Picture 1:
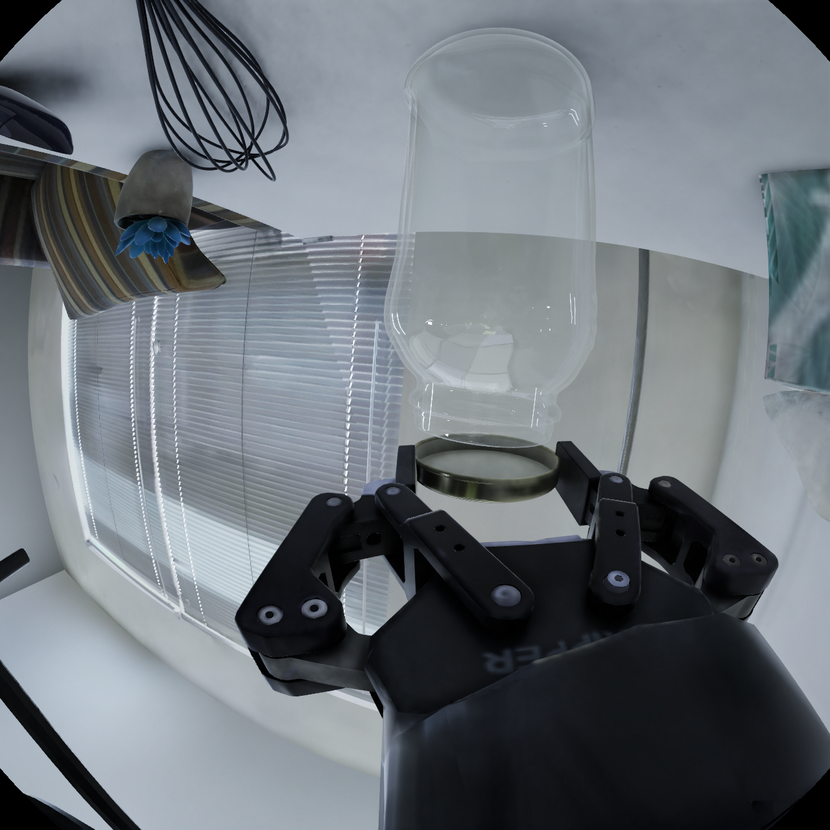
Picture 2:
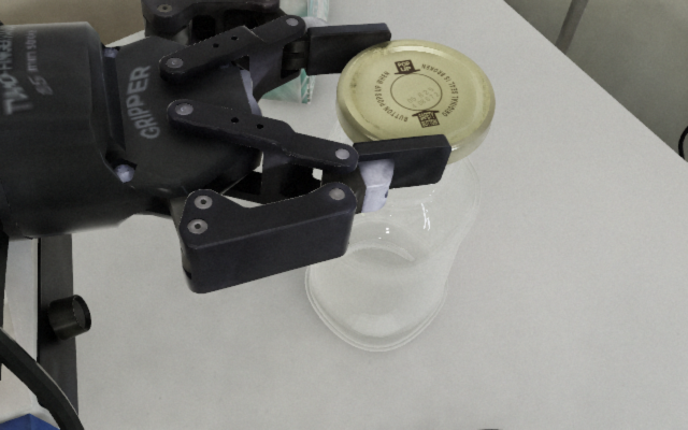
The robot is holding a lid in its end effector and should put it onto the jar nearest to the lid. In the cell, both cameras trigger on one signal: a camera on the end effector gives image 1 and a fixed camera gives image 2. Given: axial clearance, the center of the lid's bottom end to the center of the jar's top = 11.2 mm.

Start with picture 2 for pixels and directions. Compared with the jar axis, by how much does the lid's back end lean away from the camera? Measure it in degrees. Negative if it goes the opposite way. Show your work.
If it were straight, the lid would be seen about 41° from end-on
It's seen about 44° from end-on
Its back end leans 44 - 41 = 3° farther from the camera, so its leading end points closer to the camera
Final answer: 3
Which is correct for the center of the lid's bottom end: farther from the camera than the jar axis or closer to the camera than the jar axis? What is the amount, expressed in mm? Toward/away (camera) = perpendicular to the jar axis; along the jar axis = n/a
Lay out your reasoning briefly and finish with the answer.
Picture 2: leading end at [413, 107], jar at [399, 134]
Picture 1: leading end at [486, 451], jar at [482, 429]
Let g be the gap along the axis, d the offset away from picture 2's camera, and s the offset to the right in picture 2
s ≈ 3.8 mm
In picture 2 it looks 12.2 mm out along the axis: 0.62 g + 0.78 d - 0.01 s = 12.2
In picture 1 it looks 9.5 mm out along the axis: 0.98 g - 0.12 d - 0.16 s = 9.5
Solving: g = 11.2 mm, d = 6.8 mm
Final answer: Farther, 6.8 mm
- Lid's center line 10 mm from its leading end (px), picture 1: [484, 473]
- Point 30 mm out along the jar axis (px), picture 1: [473, 496]
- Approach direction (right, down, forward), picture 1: [0.08, -0.98, -0.18]
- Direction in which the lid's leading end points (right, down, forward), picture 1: [0.03, -0.98, -0.21]
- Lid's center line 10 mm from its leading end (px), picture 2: [416, 90]
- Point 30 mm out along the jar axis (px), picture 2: [407, 88]
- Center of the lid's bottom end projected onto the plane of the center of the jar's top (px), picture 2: [410, 124]
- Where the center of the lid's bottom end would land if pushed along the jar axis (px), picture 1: [489, 427]
